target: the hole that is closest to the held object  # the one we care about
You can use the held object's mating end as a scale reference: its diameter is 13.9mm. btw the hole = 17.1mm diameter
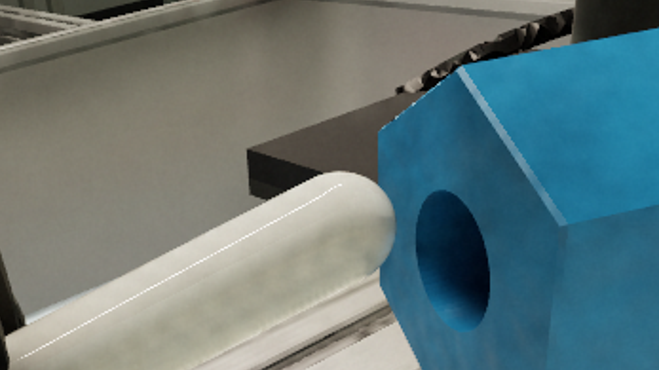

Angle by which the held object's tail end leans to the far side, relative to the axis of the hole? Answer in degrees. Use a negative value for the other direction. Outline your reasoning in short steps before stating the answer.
If it were straight, the held object would be seen about 66° from end-on
It's seen about 82° from end-on
Its tail end leans 82 - 66 = 16° to the far side, so its leading end points to the near side
Answer: 16

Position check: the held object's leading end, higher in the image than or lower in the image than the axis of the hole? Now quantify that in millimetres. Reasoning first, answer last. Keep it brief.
Leading end at [390, 201], hole at [450, 261]
Gap along the axis ≈ 6.4 mm
Pushed straight in, it lands at [440, 191]
Its miss has a component of 71.0 px toward the top of the picture
Scale that way ≈ 8.49 px/mm
Offset = 71.0 / 8.49 = 8.4 mm
Answer: 8.4 mm higher

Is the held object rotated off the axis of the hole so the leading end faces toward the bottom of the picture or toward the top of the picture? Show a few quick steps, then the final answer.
Leading end at [390, 201]
30 mm back along its center line: [163, 319]
If it were straight, that would be at [139, 254]
The difference has a component of 67.8 px toward the bottom of the picture
At about 8.59 px/mm, that's 67.8 / 8.59 = 7.9 mm
Its tail end leans asin(7.9 / 30) = 15° that way, so its leading end points toward the top of the picture
Answer: Up

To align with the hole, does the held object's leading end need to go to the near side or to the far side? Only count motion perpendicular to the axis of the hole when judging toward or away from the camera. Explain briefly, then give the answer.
Leading end at [390, 201], hole at [450, 261]
Gap along the axis ≈ 6.4 mm
Pushed straight in, it lands at [440, 191]
Its miss has a component of 4.4 px to the near side
Scale that way ≈ 4.11 px/mm
Offset = 4.4 / 4.11 = 1.1 mm
Answer: Far side
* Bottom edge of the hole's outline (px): [463, 332]
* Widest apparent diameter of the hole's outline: 144 px
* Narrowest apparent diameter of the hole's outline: 70 px
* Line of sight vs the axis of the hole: 63 deg
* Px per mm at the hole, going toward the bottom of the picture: 8.4
